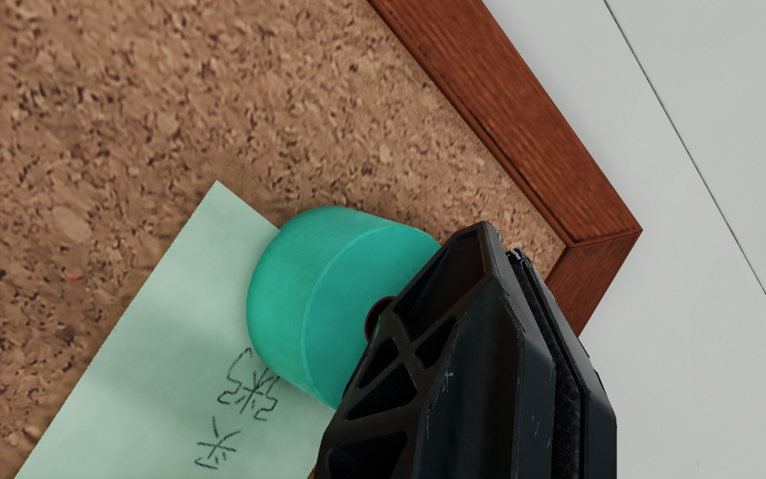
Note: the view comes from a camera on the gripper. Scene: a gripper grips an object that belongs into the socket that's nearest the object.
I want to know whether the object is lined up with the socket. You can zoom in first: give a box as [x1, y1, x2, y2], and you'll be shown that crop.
[270, 80, 580, 390]
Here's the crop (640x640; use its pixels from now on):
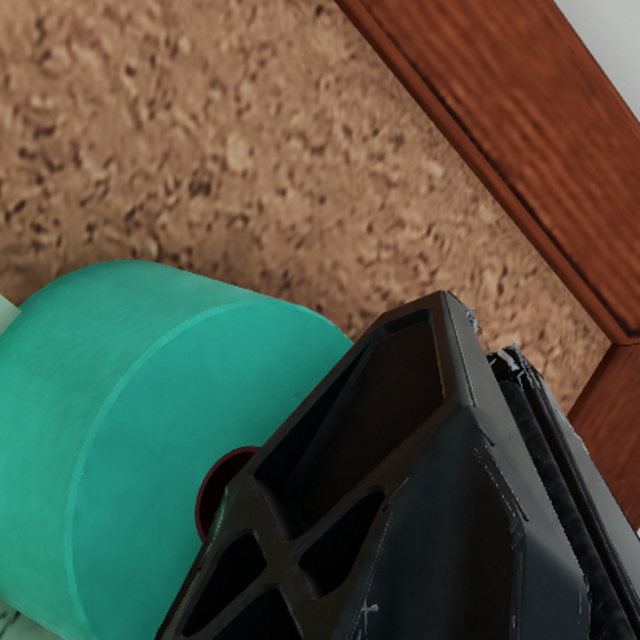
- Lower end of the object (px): x=293, y=393
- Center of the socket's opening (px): x=241, y=502
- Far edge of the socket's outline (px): x=277, y=515
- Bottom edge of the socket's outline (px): x=221, y=550
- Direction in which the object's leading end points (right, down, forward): [-0.48, -0.15, 0.86]
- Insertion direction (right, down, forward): [-0.61, -0.20, 0.76]
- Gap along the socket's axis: 3.4 mm
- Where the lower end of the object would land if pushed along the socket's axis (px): x=266, y=383
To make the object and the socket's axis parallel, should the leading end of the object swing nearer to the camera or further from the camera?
Nearer
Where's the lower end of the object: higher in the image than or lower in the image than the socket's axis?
Higher
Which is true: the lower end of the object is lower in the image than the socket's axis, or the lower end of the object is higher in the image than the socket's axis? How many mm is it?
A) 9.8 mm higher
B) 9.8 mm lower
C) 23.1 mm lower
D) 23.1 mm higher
A
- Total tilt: 10°
